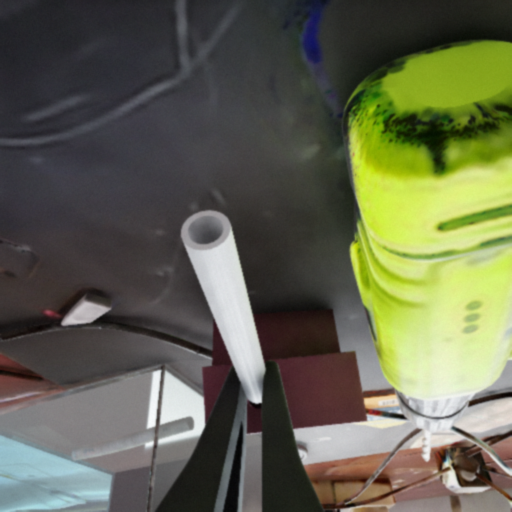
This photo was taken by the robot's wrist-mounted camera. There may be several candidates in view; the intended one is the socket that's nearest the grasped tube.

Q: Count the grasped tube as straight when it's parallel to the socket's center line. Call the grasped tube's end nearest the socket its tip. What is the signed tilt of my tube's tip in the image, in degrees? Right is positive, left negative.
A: 5°
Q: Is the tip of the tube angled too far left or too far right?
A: Too far right
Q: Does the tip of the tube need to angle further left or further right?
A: Further left
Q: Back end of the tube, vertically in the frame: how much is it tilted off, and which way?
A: 15°, up
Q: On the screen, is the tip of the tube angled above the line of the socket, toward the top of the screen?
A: No
